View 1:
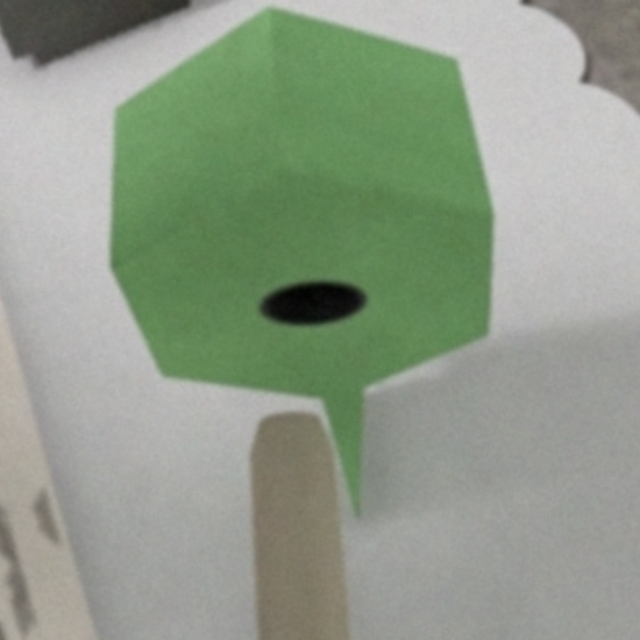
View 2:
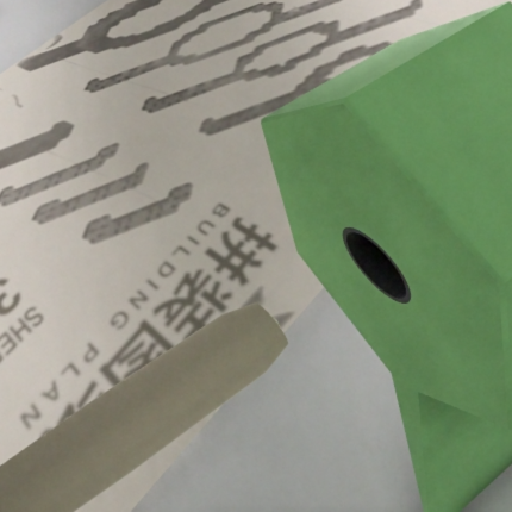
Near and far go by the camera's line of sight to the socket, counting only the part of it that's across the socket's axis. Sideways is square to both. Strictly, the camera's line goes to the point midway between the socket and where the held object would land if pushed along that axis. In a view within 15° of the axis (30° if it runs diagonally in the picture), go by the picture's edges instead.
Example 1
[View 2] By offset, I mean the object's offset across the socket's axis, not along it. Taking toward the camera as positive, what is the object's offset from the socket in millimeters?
-6 mm
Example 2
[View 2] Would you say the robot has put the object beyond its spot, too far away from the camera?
Yes
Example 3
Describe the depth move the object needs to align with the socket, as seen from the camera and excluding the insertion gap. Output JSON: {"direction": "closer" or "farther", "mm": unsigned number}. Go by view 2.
{"direction": "closer", "mm": 6}
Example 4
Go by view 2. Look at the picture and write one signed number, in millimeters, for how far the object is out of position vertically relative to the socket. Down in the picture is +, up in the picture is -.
-2 mm
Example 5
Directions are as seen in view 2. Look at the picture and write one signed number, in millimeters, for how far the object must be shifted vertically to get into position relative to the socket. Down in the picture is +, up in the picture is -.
+2 mm
